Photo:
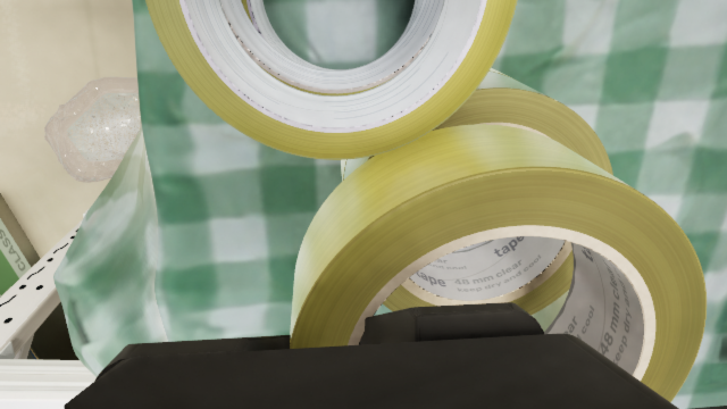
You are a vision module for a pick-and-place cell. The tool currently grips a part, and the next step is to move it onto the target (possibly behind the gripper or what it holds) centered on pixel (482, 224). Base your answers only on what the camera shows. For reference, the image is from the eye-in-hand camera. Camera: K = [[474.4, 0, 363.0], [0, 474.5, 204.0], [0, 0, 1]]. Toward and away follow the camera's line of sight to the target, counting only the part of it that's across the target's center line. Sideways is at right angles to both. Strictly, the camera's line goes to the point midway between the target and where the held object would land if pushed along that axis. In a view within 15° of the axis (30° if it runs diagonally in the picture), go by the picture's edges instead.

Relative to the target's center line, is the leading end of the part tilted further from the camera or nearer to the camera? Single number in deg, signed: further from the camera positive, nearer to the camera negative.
+0.2

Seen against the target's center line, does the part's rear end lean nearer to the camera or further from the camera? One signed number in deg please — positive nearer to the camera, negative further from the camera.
+0.2

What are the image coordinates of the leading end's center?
(460, 286)

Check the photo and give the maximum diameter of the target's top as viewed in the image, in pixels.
278 px

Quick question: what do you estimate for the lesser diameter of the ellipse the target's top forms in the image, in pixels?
234 px

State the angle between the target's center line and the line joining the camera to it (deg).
32.6 degrees

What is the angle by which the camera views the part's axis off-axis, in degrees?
37.4 degrees

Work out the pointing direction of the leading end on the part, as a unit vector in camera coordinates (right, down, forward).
[-0.09, -0.40, 0.91]

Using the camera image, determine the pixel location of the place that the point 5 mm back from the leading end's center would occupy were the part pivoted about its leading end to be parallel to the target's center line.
(464, 294)

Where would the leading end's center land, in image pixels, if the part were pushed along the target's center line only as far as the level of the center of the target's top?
(439, 239)
